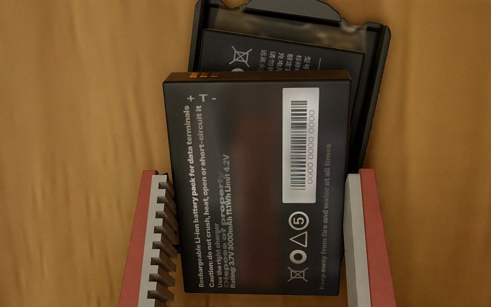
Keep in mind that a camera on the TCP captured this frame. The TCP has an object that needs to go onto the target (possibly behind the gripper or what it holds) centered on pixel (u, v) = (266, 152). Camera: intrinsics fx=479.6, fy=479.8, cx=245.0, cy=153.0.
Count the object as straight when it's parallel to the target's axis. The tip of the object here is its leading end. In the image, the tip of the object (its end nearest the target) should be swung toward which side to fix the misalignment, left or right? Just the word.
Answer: right
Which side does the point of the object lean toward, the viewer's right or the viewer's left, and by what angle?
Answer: The viewer's left, 2.1°
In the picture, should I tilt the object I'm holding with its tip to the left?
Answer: No
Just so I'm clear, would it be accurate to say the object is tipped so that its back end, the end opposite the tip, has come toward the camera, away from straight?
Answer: No
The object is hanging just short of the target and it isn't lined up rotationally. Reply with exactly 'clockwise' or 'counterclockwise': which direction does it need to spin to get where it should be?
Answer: clockwise
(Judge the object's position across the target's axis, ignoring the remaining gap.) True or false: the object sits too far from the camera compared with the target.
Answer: True
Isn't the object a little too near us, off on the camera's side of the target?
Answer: No
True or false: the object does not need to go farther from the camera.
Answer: True
